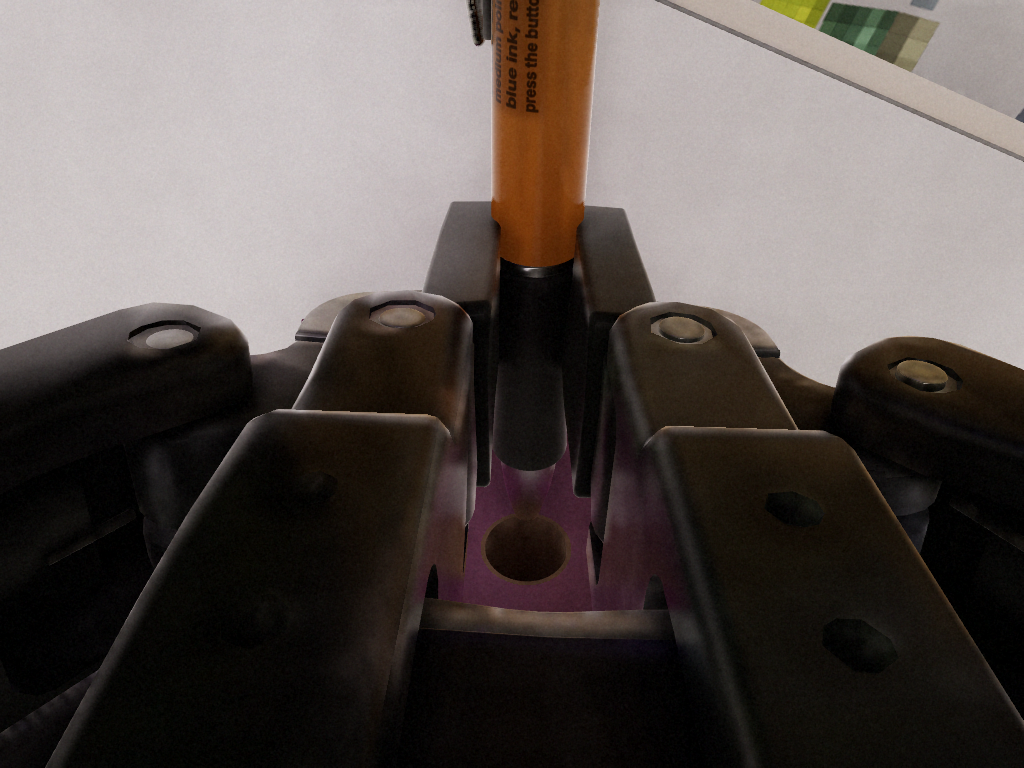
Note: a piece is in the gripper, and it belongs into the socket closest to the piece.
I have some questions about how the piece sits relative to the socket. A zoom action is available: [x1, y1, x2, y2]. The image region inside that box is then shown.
[430, 290, 780, 640]
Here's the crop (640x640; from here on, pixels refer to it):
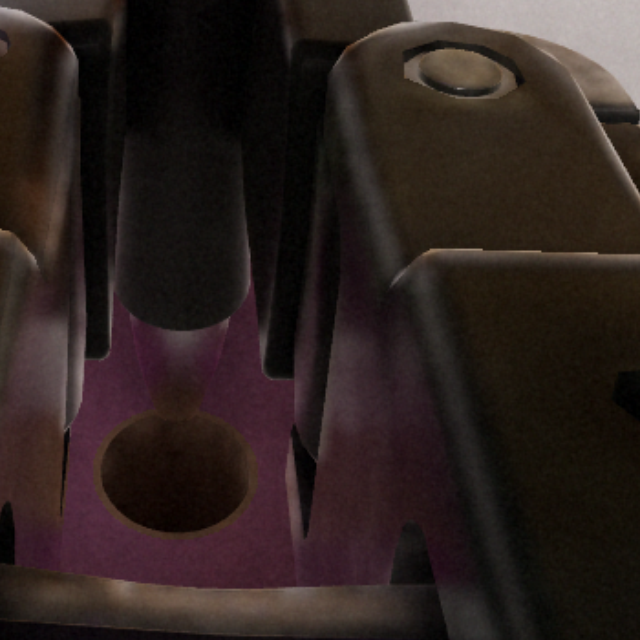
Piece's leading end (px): (176, 409)
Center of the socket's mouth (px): (175, 470)
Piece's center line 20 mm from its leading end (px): (181, 257)
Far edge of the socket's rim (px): (177, 413)
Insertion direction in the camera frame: [-0.01, 0.76, 0.65]
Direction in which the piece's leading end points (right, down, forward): [-0.01, 0.76, 0.65]
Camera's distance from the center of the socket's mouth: 14.4 cm
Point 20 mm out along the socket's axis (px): (181, 323)
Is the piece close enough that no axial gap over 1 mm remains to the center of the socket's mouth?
No
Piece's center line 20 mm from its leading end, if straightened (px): (182, 256)
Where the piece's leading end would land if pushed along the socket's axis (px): (175, 439)
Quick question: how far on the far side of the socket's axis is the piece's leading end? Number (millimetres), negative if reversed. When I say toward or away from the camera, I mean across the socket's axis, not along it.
3.8
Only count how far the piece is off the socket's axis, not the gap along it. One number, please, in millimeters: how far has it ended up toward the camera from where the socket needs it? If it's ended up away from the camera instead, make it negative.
-3.8 mm
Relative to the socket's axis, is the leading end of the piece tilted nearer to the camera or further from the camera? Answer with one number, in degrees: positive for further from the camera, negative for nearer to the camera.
0.4
